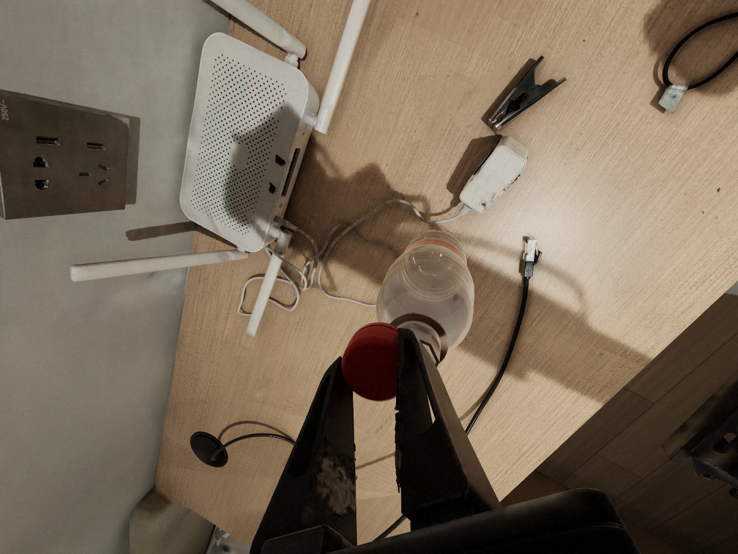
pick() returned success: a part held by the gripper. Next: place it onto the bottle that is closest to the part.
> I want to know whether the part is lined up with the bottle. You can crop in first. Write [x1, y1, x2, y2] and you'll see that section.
[310, 230, 510, 430]
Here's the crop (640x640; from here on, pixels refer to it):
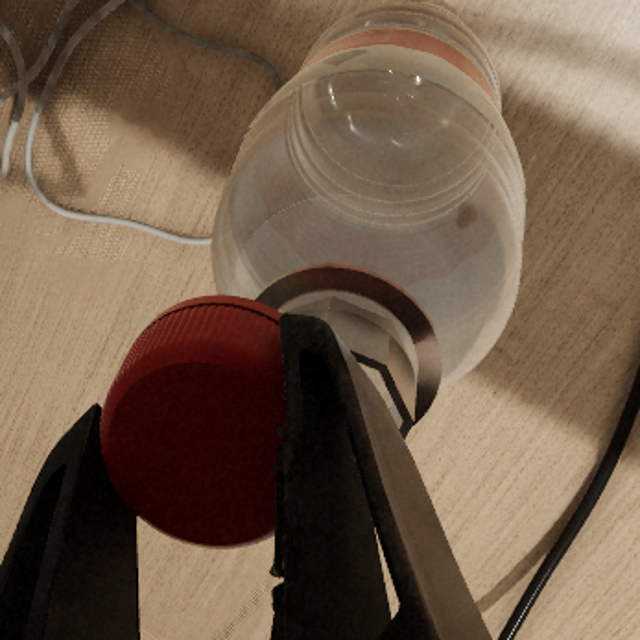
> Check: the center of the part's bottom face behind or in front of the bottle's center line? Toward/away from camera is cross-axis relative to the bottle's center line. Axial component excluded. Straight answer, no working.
in front
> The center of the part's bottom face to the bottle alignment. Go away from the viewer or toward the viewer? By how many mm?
away, 0.8 mm
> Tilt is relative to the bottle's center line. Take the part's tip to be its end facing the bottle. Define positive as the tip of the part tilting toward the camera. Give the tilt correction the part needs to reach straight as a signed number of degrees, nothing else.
6
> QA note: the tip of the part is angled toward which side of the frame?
Left
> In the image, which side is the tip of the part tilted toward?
Left
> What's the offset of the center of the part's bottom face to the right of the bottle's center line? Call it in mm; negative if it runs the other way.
-14.5
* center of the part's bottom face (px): (227, 393)
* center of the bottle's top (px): (324, 415)
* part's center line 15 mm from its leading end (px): (207, 447)
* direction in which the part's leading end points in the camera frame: [0.21, -0.22, 0.95]
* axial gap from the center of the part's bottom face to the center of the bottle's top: 4.4 mm
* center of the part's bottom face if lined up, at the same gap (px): (320, 432)
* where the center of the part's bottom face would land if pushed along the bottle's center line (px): (233, 377)
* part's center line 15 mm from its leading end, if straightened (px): (201, 456)
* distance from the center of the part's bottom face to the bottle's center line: 14.5 mm
